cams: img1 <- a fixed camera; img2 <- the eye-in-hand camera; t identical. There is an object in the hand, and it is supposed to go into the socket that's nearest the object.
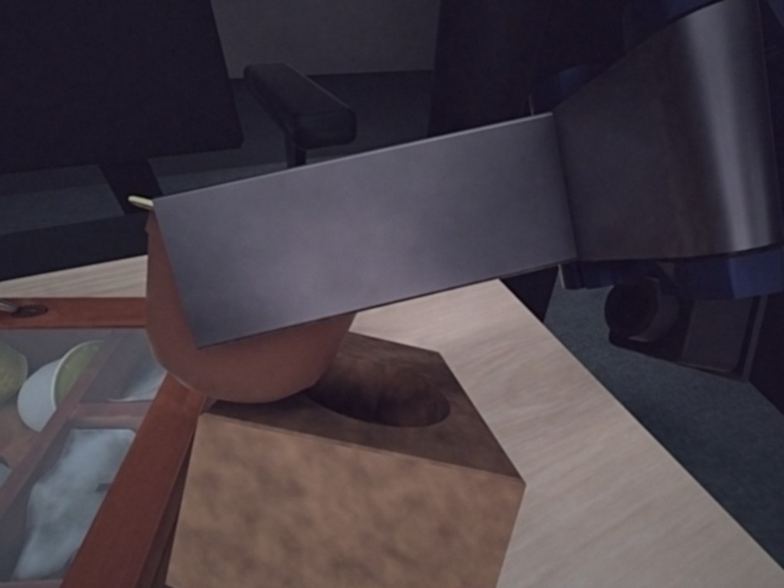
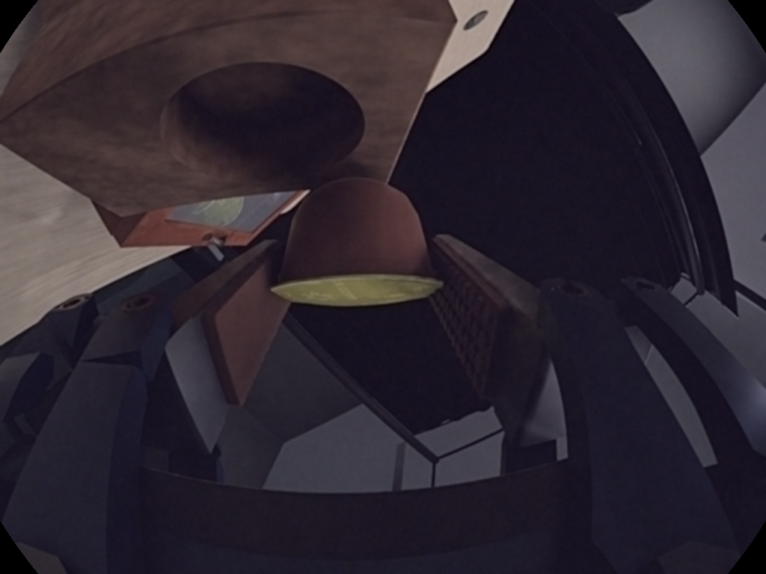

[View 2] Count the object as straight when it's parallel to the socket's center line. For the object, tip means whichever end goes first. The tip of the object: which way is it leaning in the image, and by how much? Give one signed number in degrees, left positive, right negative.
-4°
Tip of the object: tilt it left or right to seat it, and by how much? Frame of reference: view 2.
Left by 4°
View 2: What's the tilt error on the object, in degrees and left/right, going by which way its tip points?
4° right
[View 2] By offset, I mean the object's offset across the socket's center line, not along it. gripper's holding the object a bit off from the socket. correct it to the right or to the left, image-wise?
to the left
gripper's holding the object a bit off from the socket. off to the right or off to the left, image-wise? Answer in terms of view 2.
to the right
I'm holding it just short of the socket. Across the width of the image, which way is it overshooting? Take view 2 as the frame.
To the right.
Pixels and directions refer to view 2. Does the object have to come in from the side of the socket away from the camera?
Yes
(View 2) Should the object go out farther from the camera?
No
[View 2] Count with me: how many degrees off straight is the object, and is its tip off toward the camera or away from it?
3 degrees, away from the camera.
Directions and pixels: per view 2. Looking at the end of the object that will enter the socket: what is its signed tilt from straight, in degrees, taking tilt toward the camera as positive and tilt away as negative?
-3°
